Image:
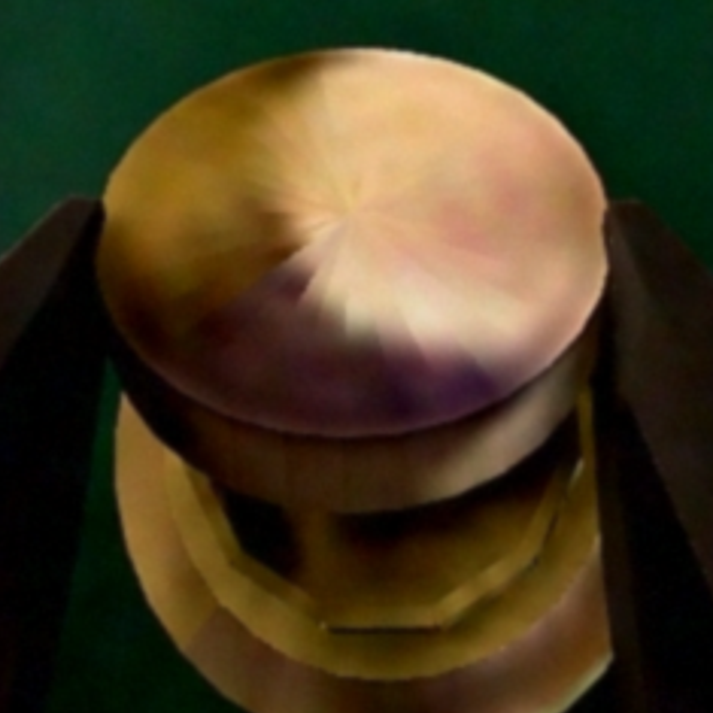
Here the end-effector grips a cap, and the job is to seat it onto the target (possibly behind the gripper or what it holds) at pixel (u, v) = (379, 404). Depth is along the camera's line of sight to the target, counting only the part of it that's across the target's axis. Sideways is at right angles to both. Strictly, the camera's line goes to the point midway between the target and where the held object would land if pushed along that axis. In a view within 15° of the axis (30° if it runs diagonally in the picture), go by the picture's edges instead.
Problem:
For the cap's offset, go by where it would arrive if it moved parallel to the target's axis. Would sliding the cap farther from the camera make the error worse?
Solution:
Yes
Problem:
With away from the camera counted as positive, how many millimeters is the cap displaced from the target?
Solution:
7 mm
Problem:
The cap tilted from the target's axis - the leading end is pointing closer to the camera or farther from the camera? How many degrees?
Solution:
Closer, 21 deg
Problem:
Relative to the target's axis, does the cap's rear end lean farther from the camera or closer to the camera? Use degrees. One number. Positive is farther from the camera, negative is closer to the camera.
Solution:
21
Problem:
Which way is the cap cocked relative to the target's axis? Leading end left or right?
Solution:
Left
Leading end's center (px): (354, 287)
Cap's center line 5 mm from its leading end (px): (352, 244)
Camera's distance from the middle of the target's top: 13.0 cm
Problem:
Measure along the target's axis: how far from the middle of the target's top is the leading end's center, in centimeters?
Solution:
Hard to tell when looking along the axis: roughly 0.2 to 1.6 cm. A side view would help.
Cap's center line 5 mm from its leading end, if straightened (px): (346, 268)
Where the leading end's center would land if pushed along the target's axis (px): (369, 322)
